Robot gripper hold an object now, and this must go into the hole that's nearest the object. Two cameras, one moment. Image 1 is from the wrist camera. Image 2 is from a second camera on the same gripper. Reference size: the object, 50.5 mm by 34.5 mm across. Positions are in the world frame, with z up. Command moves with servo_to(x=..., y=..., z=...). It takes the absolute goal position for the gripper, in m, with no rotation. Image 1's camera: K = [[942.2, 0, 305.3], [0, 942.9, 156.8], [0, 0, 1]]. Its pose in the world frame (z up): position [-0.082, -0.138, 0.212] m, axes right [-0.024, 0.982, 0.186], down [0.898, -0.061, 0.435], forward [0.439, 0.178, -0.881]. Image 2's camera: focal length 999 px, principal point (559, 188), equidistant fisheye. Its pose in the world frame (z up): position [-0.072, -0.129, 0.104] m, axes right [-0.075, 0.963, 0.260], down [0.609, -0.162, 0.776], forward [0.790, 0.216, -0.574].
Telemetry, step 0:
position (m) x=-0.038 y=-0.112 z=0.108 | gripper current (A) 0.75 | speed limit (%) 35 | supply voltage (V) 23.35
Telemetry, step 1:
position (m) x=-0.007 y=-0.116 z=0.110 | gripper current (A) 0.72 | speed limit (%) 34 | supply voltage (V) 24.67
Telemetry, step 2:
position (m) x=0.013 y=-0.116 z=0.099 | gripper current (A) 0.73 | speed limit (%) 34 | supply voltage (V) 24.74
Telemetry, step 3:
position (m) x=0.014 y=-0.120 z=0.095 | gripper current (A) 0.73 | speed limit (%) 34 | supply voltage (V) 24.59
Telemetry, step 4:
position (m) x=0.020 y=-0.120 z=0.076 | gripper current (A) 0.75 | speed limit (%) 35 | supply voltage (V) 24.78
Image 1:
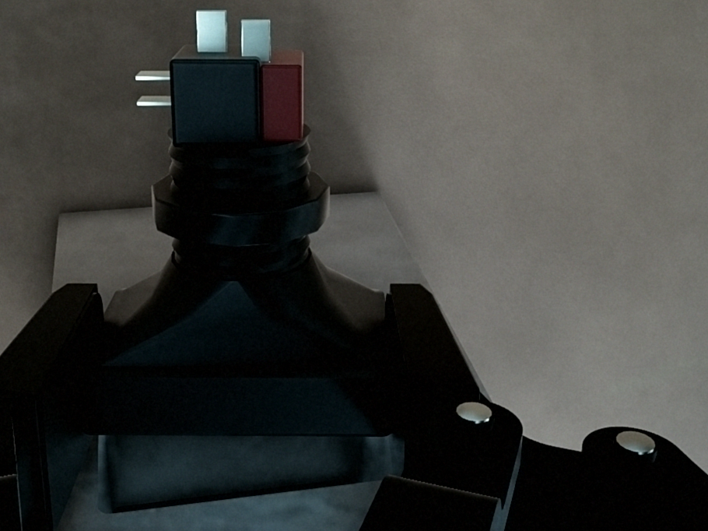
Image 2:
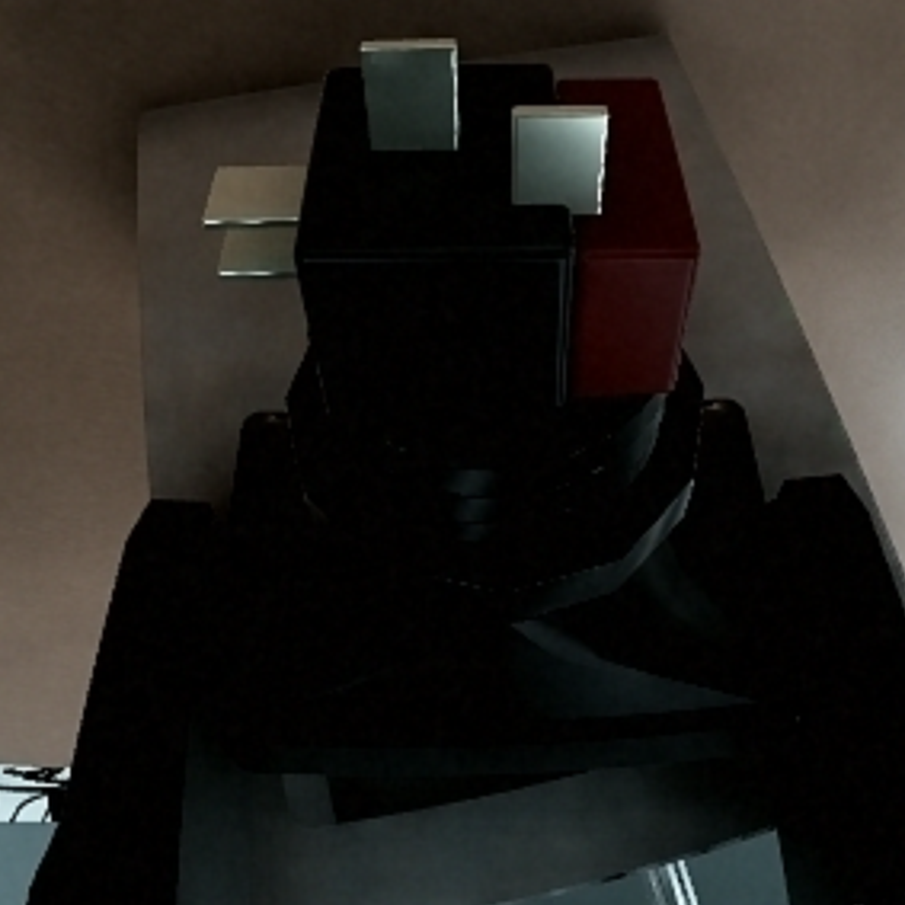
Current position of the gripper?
x=0.020 y=-0.120 z=0.076

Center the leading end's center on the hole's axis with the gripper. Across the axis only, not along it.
servo_to(x=0.020, y=-0.120, z=0.076)

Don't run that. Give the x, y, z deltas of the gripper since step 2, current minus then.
x=0.007 y=-0.004 z=-0.023

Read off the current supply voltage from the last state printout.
24.78 V
